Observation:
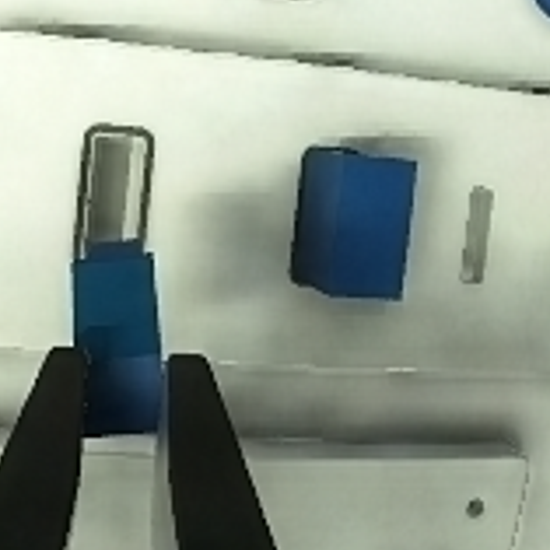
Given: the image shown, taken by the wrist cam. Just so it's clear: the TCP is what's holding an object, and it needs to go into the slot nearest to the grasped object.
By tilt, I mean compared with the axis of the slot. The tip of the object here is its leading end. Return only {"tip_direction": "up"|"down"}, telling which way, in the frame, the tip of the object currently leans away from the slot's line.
{"tip_direction": "up"}

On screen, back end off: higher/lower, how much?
Lower, 12°

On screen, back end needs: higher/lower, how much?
Higher, 12°

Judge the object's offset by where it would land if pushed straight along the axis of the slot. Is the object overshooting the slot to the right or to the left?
left

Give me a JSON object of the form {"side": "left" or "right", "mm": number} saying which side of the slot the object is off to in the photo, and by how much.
{"side": "left", "mm": 2.3}

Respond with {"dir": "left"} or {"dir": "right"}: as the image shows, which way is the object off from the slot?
{"dir": "left"}

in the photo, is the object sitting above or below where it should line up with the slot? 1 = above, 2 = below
2

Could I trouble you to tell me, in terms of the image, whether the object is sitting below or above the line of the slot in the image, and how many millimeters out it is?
Below, 11.8 mm

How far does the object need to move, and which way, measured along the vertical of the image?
11.8 mm toward the top

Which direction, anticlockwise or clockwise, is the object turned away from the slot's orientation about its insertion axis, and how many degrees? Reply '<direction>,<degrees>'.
anticlockwise,12

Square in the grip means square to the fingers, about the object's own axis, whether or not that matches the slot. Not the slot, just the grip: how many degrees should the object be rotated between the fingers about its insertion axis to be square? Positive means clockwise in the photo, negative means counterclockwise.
10°

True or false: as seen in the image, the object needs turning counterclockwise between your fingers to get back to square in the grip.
False

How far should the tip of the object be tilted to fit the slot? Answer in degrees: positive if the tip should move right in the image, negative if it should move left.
-7°

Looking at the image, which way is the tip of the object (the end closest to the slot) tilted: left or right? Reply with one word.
right
